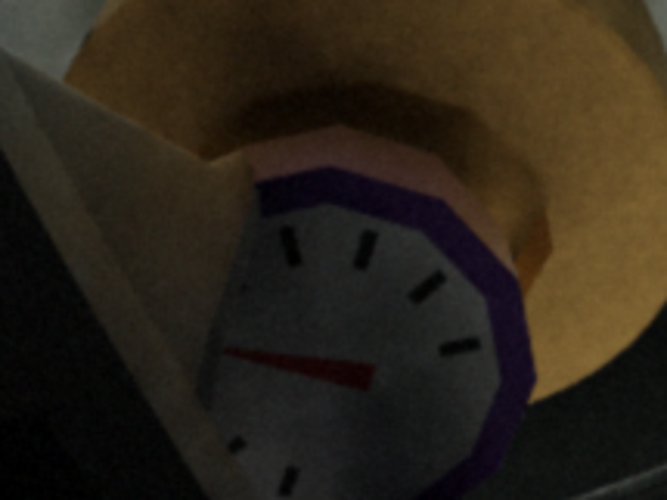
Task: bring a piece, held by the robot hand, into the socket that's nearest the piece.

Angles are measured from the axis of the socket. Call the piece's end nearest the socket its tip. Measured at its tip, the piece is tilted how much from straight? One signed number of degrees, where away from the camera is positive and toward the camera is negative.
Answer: +26°
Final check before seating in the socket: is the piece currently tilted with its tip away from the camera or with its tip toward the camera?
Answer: It is tilted with its tip 26° away from the camera.
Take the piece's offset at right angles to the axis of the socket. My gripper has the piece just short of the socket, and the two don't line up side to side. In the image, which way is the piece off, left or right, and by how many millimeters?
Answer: Left, 2.3 mm
